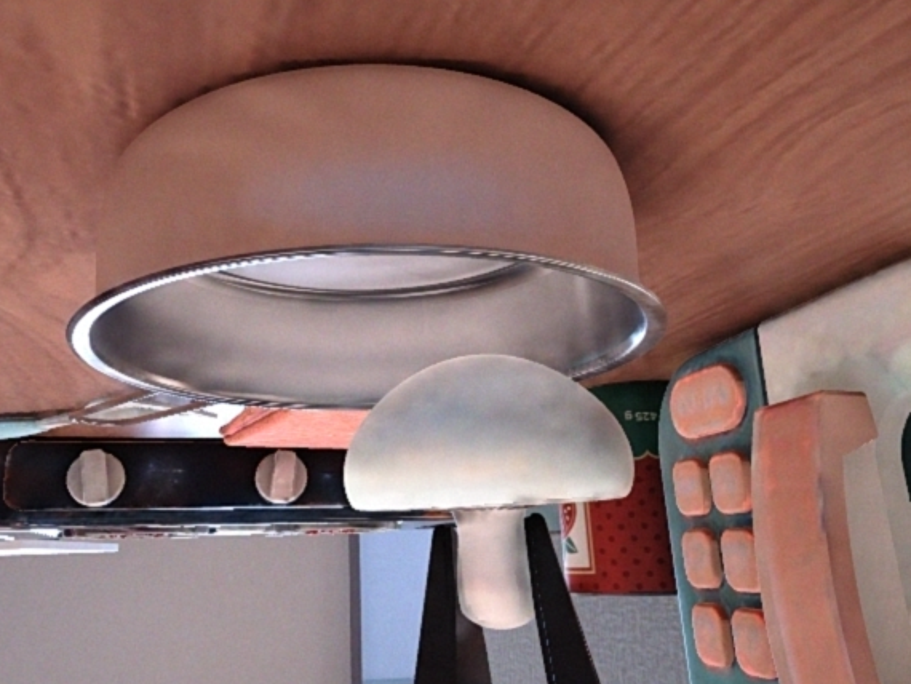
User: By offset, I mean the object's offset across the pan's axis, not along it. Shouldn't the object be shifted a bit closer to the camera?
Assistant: No
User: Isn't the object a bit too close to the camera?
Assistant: Yes
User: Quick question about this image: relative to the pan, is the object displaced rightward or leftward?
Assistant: It's displaced rightward.
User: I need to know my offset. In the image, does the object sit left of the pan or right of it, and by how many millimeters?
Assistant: Right of it, 18.1 mm
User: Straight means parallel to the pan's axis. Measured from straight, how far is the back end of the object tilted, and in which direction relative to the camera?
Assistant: 5°, away from the camera
